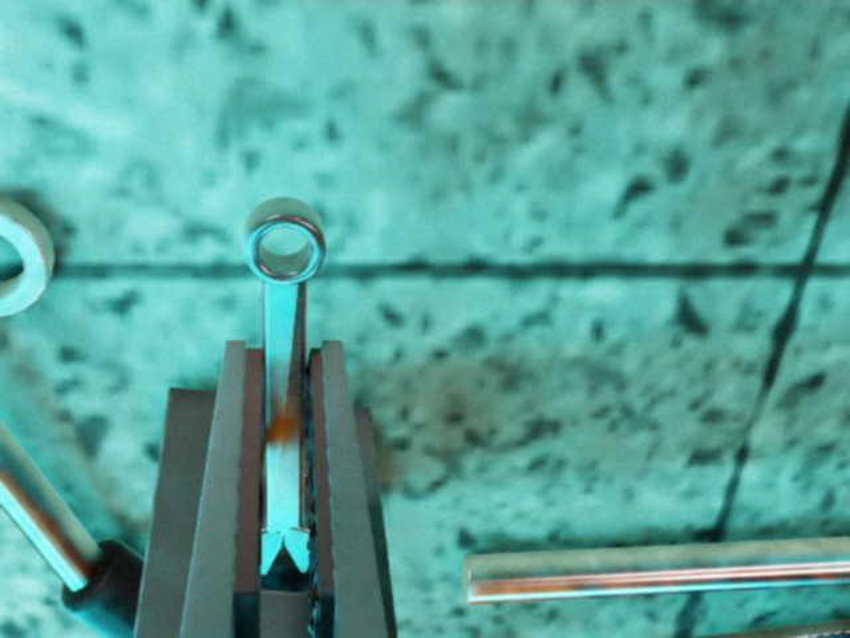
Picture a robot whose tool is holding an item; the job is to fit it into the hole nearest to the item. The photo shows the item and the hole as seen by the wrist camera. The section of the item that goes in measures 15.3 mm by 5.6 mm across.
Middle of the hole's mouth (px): (297, 579)
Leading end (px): (283, 566)
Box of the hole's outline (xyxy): [258, 566, 337, 593]
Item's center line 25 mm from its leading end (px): (283, 471)
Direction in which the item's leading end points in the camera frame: [-0.08, 0.84, 0.54]
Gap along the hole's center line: 5.4 mm
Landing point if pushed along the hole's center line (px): (279, 584)
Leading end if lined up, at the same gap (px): (302, 561)
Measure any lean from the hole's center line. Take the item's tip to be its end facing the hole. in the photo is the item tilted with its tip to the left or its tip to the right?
right
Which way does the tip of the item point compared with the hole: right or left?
Right
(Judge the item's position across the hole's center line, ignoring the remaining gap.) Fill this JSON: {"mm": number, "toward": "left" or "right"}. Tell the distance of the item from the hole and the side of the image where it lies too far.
{"mm": 3.4, "toward": "left"}
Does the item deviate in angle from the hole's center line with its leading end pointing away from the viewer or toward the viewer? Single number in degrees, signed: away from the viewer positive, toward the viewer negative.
-0.1
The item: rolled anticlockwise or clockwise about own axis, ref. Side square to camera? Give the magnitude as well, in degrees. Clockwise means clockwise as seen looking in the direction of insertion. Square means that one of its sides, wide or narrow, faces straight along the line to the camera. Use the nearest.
1.5° anticlockwise
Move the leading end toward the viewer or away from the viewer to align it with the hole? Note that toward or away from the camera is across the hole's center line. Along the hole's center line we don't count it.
Away
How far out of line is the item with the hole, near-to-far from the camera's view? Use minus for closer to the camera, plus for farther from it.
-2.3 mm
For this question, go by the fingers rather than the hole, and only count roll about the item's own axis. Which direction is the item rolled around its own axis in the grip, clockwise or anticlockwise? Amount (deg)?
1.5° anticlockwise
